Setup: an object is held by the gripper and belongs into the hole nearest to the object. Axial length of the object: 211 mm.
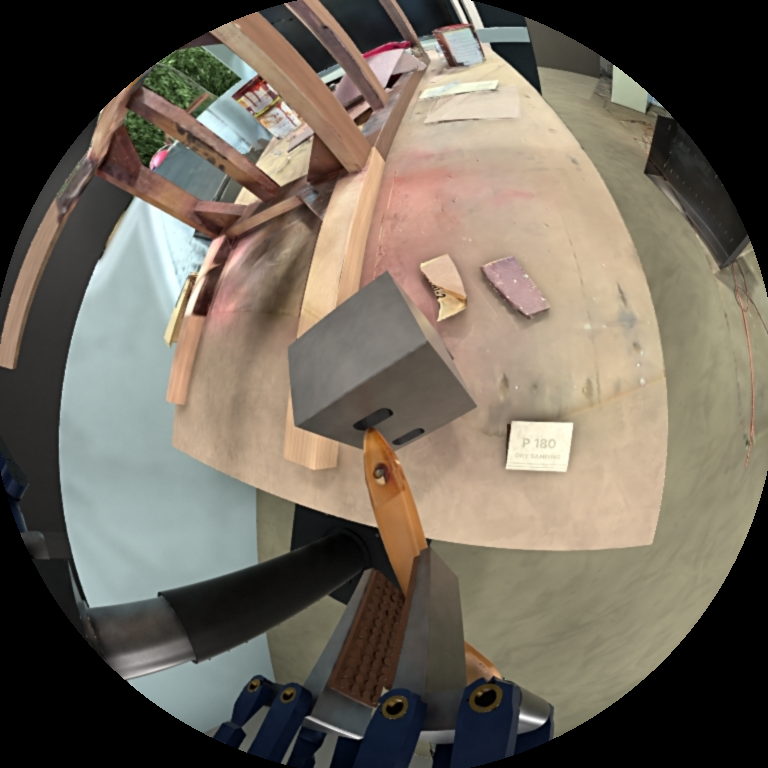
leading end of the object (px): (370, 427)
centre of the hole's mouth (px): (373, 419)
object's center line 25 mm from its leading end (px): (380, 464)
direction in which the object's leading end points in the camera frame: [-0.25, -0.63, 0.73]
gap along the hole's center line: 2 mm
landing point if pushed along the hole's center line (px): (369, 425)
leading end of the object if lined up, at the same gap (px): (373, 422)
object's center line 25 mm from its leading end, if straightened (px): (381, 468)
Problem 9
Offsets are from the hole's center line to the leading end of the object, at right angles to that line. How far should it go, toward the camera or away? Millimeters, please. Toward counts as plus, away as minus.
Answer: +5 mm
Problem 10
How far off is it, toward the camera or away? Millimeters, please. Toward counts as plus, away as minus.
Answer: -5 mm
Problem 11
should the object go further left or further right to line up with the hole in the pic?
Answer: further right
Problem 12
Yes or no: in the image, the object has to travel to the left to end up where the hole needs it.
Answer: No
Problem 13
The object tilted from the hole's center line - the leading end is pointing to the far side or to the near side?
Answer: far side
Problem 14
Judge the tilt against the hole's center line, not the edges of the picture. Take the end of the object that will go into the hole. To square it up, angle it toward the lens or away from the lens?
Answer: Toward the lens
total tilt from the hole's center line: 13°
